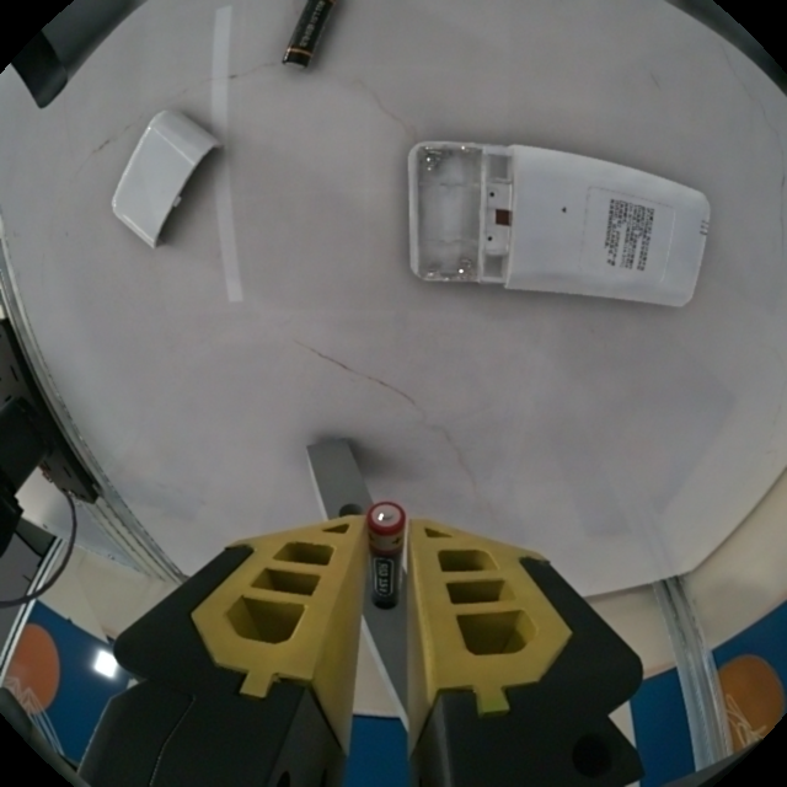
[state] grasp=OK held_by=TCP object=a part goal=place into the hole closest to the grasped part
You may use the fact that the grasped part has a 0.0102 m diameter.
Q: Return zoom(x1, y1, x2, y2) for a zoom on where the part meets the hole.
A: zoom(300, 530, 430, 660)
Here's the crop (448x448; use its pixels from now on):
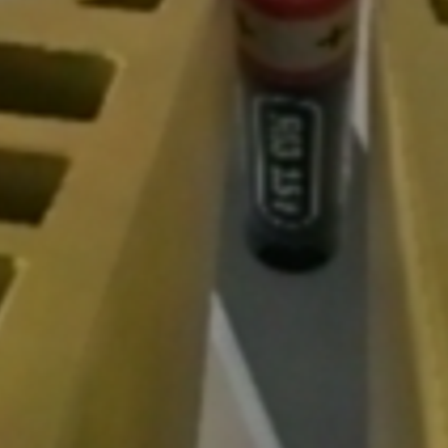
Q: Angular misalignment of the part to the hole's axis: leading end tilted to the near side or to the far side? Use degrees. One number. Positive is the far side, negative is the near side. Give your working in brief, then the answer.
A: If it were straight, the part would be seen about 22° from end-on
It's seen about 26° from end-on
Its back end leans 26 - 22 = 4° to the far side, so its leading end points to the near side
Final answer: -4
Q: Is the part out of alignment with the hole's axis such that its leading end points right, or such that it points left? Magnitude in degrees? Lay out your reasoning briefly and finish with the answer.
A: Leading end at [296, 205]
30 mm back along its center line: [296, 48]
If it were straight, that would be at [303, 69]
The difference has a component of 8.2 px left
At about 12.2 px/mm, that's 8.2 / 12.2 = 0.7 mm
Its back end leans asin(0.7 / 30) = 1° that way, so its leading end points right
Final answer: 1° right
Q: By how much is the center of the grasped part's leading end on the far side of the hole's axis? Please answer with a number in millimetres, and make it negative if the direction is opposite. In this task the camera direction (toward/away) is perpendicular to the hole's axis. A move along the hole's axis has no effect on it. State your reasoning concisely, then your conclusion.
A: Leading end at [296, 205], hole at [294, 228]
Gap along the axis ≈ 10.8 mm
Pushed straight in, it lands at [294, 241]
Its miss has a component of 12.2 px to the near side
Scale that way ≈ 8.09 px/mm
Offset = 12.2 / 8.09 = 1.5 mm
Final answer: -1.5
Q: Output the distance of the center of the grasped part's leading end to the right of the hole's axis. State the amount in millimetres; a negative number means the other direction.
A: 0.1
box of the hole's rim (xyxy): [242, 184, 345, 274]
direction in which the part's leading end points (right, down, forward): [-0.02, 0.85, 0.52]
